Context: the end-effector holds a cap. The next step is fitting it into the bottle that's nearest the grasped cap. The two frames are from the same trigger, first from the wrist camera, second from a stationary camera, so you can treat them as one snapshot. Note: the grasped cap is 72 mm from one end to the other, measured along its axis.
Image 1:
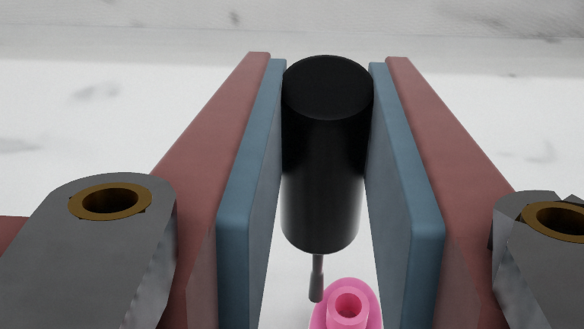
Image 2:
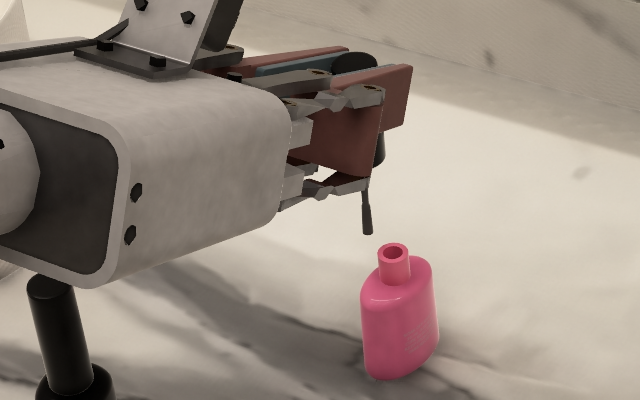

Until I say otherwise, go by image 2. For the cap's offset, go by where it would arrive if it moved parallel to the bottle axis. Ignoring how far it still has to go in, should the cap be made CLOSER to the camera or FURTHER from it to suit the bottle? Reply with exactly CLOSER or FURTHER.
CLOSER

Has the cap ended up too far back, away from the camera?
Yes

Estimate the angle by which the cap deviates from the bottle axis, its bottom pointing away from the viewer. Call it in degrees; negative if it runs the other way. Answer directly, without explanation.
-1

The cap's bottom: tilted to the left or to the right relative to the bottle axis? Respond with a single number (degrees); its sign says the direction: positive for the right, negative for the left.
-1
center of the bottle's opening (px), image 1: [348, 305]
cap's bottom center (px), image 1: [315, 295]
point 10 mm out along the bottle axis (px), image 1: [350, 287]
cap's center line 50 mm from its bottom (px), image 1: [322, 171]
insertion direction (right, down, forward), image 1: [0.01, 0.62, 0.78]
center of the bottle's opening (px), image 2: [392, 252]
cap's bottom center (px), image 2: [368, 231]
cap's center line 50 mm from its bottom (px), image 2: [358, 117]
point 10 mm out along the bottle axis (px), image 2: [390, 231]
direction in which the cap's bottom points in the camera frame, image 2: [0.08, 0.79, 0.61]
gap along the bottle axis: 0.77 cm
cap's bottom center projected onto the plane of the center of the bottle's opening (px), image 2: [369, 248]
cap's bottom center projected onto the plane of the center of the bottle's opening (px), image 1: [315, 309]
